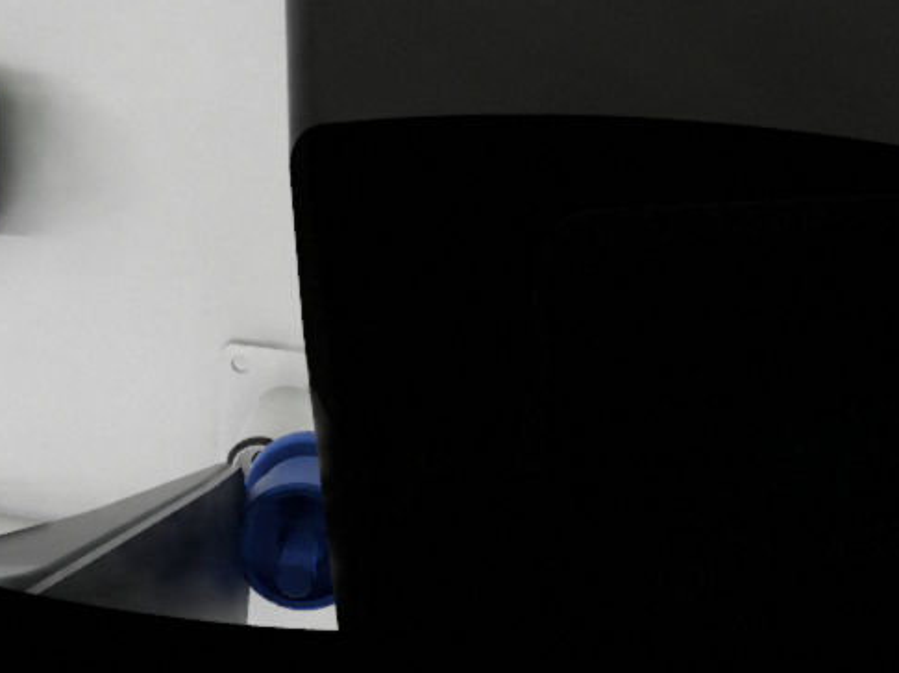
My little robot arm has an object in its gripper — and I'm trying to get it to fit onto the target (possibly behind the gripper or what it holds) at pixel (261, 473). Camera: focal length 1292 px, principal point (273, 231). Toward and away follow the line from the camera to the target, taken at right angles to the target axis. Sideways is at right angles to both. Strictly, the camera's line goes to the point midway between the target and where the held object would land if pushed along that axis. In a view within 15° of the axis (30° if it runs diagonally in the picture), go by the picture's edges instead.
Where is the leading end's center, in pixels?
(311, 492)
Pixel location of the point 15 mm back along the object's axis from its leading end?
(301, 548)
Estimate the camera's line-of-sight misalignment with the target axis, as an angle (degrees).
30
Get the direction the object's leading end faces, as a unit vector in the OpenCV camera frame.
[0.10, -0.17, 0.98]
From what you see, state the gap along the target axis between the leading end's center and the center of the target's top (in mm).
1.2
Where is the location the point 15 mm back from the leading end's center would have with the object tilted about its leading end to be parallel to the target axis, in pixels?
(283, 564)
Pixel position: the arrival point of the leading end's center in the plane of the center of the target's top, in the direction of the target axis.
(313, 487)
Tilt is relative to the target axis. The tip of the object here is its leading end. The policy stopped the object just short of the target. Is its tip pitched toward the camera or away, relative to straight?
Its tip is pitched away from the camera.
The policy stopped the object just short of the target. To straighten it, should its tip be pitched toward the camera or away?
Its tip should be pitched toward the camera.
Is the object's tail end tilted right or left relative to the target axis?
Right
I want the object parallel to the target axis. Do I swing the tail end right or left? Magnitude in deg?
4° left
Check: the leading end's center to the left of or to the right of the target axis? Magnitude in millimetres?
5.9 mm right
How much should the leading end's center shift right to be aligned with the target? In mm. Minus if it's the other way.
-5.9
